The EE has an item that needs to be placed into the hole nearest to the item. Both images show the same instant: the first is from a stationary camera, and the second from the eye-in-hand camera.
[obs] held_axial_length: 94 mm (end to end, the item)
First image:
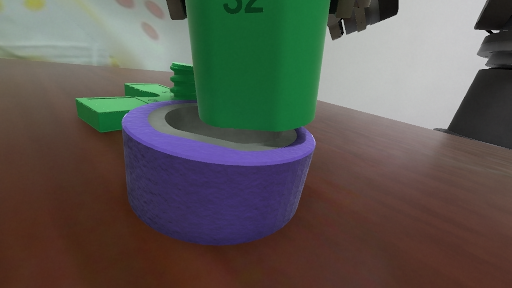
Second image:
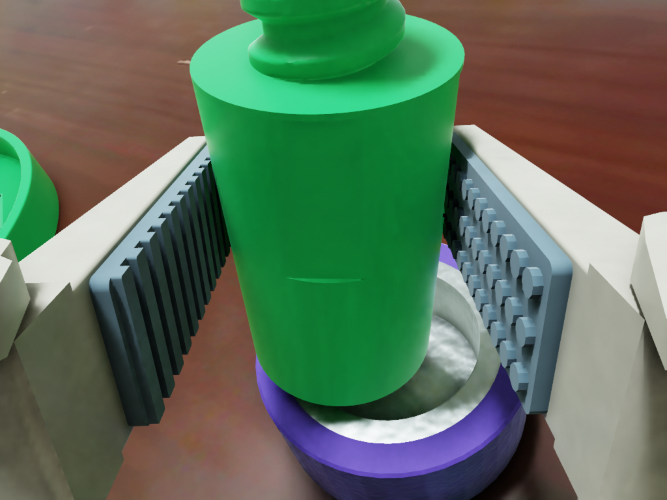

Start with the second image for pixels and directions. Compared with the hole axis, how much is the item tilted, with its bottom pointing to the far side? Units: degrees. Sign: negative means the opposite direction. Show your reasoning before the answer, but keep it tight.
If it were straight, the item would be seen about 36° from end-on
It's seen about 40° from end-on
Its rear end leans 40 - 36 = 4° to the far side, so its bottom points to the near side
=> -4
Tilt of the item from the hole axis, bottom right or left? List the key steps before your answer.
Bottom at [341, 328]
50 mm back along its center line: [331, 147]
If it were straight, that would be at [288, 164]
The difference has a component of 46.2 px right
At about 5.71 px/mm, that's 46.2 / 5.71 = 8.1 mm
Its rear end leans asin(8.1 / 50) = 9° that way, so its bottom points left
=> Left
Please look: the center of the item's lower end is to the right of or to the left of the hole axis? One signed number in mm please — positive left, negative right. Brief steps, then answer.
Bottom at [341, 328], hole at [387, 335]
Gap along the axis ≈ 5.7 mm
Pushed straight in, it lands at [345, 341]
Its miss has a component of 42.7 px left
Scale that way ≈ 4.03 px/mm
Offset = 42.7 / 4.03 = 10.6 mm
=> 10.6
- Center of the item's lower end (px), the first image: [256, 111]
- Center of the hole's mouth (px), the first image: [227, 120]
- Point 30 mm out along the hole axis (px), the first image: [237, 33]
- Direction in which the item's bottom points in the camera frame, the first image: [0.00, 0.90, 0.43]
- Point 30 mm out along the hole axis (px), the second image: [370, 253]
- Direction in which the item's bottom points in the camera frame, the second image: [0.04, 0.75, 0.66]
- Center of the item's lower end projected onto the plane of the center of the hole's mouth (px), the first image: [254, 125]
